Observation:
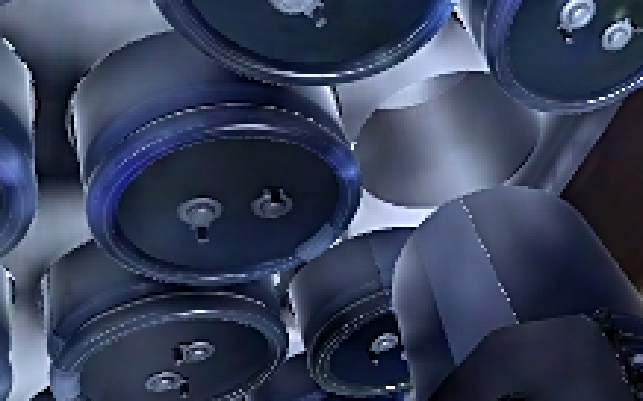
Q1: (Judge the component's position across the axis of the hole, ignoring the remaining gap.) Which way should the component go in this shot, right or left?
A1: It should go right.

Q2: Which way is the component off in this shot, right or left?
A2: It's off to the left.

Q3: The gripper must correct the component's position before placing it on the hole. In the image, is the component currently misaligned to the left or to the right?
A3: To the left

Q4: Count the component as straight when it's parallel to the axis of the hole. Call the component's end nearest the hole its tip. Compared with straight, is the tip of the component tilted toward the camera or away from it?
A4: The tip is tilted 25° away from the camera.

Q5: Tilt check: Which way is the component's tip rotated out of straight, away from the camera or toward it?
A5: The tip is rotated 25° away from the camera.
